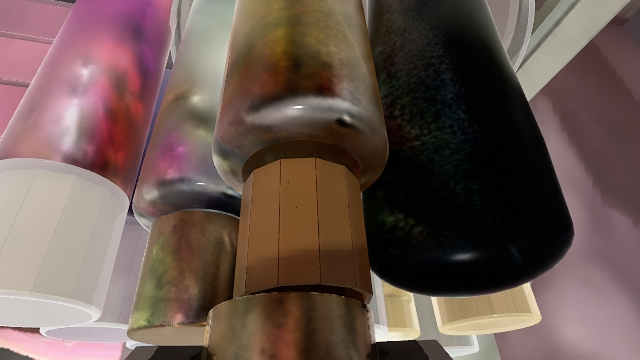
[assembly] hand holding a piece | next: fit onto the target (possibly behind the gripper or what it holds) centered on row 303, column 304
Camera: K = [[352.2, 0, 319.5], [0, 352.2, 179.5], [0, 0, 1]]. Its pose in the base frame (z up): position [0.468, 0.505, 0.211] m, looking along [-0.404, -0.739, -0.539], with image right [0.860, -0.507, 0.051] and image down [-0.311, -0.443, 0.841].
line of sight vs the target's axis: 77°
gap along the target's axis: 2.7 mm
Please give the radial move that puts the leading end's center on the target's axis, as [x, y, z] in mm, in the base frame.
[3.7, 0.0, 0.0]
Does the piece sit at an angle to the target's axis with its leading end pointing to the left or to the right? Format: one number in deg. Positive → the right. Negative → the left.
1
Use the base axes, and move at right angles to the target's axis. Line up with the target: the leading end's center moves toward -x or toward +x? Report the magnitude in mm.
+x, 3.7 mm
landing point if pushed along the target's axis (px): (291, 306)
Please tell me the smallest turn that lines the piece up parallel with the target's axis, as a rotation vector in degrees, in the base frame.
[3, 0, 0]
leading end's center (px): (291, 317)
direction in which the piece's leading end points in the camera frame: [-0.03, -0.81, 0.58]
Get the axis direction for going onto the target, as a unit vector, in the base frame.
[0.00, 0.00, -1.00]
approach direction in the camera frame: [-0.05, -0.84, 0.54]
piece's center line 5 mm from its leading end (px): (291, 339)
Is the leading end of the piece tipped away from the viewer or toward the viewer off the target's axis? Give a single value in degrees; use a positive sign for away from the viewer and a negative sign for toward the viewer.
3
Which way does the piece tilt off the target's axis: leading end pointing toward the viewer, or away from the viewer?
away
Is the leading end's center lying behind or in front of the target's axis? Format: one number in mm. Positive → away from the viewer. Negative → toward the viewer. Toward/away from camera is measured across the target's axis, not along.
2.1
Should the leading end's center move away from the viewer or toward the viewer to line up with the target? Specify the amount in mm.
toward, 2.1 mm
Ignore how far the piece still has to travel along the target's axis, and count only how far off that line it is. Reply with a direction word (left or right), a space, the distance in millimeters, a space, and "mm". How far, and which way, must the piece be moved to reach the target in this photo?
right 3.1 mm
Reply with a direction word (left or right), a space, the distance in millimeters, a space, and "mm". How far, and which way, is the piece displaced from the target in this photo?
left 3.1 mm
